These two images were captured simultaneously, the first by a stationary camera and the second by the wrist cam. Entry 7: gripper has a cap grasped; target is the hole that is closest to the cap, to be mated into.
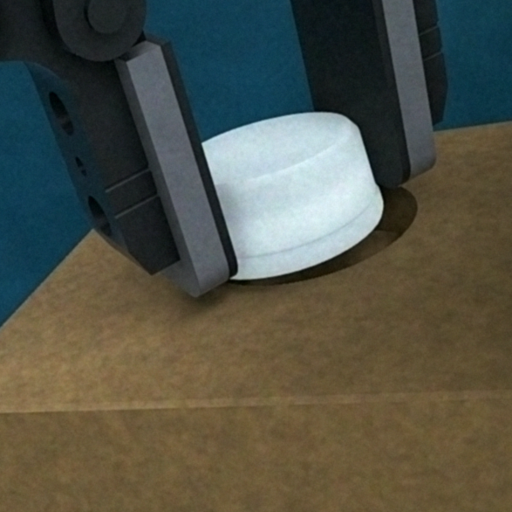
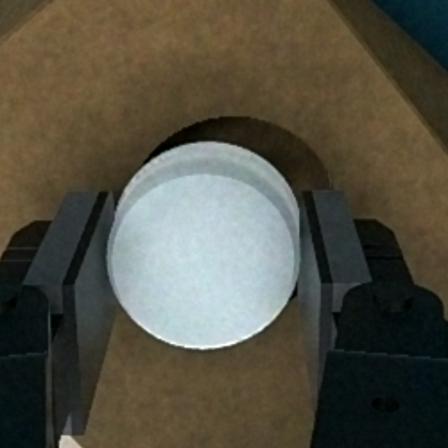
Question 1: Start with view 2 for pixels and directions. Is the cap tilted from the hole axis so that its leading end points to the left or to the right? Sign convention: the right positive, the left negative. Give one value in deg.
1.1

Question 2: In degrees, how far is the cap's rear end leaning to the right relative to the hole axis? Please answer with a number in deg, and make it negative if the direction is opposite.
-1.1

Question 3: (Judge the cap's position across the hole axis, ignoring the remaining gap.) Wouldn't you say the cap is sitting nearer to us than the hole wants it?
No

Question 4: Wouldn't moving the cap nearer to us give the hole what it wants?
Yes

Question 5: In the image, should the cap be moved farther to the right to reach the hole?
Yes
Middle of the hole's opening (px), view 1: (307,229)
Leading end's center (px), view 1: (289,233)
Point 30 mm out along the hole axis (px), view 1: (258,51)
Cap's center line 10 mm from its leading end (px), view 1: (271,176)
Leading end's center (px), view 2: (208,230)
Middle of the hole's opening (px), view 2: (232,219)
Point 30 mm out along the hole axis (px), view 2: (236,283)
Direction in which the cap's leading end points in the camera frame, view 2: [-0.04, -0.25, 0.97]
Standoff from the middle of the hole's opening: 1.5 mm
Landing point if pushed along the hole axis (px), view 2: (208,227)
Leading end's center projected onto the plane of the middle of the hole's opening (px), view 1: (291,242)
